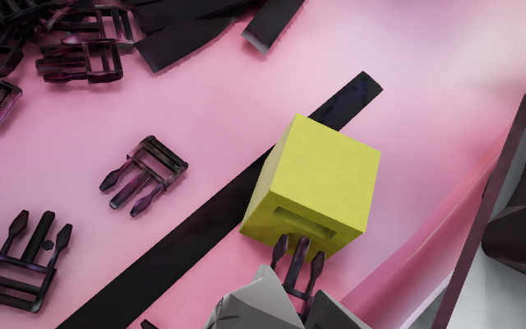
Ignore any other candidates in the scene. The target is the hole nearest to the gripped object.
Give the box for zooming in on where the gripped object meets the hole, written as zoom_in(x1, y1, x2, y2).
zoom_in(240, 180, 370, 310)
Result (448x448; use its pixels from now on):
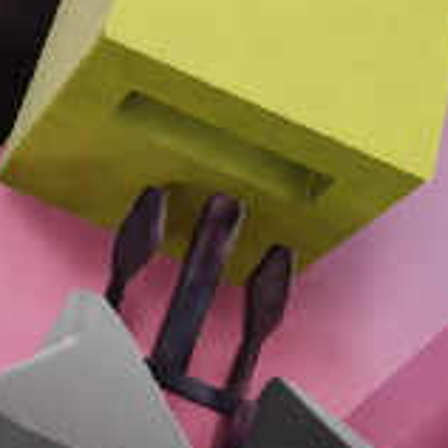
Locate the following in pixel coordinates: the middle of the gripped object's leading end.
x=227, y=198
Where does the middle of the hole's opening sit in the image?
x=220, y=149
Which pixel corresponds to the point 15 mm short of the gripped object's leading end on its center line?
x=181, y=322
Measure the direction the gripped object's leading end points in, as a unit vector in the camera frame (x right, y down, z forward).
[0.37, -0.88, 0.30]
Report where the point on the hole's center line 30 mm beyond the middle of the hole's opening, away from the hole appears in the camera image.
x=149, y=402
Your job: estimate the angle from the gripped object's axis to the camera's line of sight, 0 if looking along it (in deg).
79
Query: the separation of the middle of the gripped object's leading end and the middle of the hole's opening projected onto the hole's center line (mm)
1
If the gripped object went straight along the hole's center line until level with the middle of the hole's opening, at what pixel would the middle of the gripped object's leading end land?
x=230, y=189
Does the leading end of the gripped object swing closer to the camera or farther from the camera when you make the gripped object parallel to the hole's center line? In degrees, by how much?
16° farther
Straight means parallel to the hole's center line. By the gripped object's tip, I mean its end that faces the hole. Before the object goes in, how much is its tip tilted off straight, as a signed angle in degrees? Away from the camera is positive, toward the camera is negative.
-16°
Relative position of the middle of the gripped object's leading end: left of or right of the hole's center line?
Right
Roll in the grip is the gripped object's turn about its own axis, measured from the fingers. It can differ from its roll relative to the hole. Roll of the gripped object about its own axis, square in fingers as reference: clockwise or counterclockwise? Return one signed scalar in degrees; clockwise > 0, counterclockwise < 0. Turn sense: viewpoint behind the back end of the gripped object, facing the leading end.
0
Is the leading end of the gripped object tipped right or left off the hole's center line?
Right
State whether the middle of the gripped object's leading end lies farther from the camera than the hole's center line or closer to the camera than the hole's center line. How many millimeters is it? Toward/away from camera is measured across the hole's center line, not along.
9 mm farther
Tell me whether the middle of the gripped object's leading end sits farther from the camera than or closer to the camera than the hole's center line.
Farther
